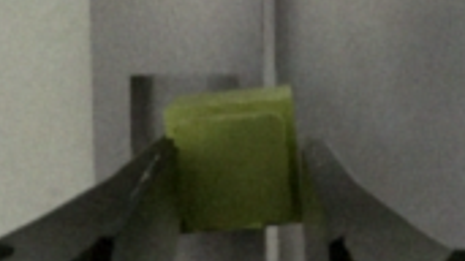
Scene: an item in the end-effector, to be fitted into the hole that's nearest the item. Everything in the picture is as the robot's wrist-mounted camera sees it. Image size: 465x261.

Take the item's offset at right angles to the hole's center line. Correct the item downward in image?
No

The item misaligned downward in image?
Yes

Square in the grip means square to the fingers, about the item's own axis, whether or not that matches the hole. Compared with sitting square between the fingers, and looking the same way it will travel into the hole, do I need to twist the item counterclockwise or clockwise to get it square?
clockwise

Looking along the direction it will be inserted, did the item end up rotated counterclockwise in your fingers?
Yes

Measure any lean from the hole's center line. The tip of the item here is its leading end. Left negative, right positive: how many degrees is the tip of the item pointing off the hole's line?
-6°

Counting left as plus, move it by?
17.2 mm

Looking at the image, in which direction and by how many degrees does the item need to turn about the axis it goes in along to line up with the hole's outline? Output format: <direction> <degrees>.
clockwise 4

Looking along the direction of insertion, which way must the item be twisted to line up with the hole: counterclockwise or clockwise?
clockwise

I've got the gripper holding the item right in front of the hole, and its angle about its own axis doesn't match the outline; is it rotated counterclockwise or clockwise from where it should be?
It's rotated 4° counterclockwise from where it should be.
